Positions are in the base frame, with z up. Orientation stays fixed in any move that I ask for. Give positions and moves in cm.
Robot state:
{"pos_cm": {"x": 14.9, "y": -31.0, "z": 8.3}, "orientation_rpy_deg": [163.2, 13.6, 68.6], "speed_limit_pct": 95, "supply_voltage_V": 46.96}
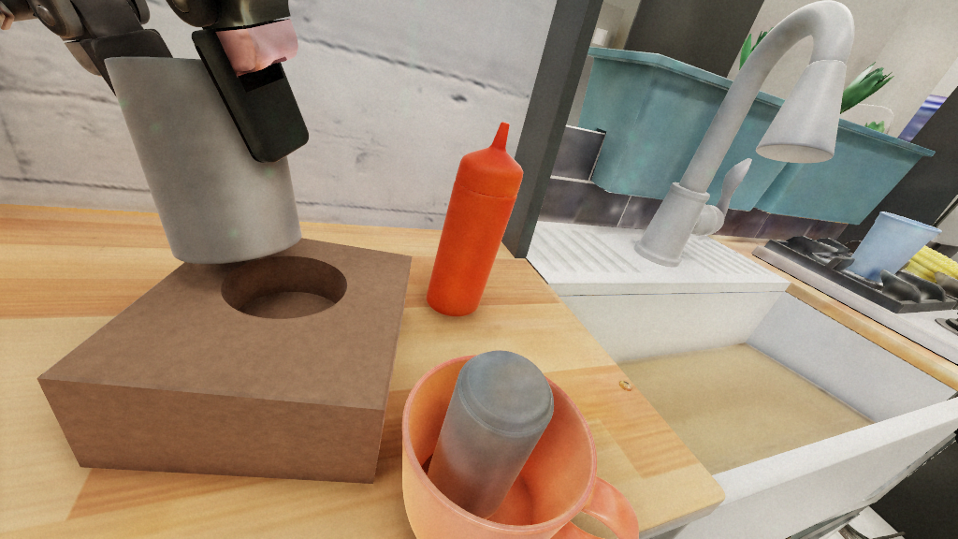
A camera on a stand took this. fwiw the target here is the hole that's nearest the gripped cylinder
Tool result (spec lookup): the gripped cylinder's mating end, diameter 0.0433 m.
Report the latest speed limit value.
95%
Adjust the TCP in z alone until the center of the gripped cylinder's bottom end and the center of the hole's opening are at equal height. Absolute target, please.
{"x": 14.9, "y": -31.0, "z": 7.1}
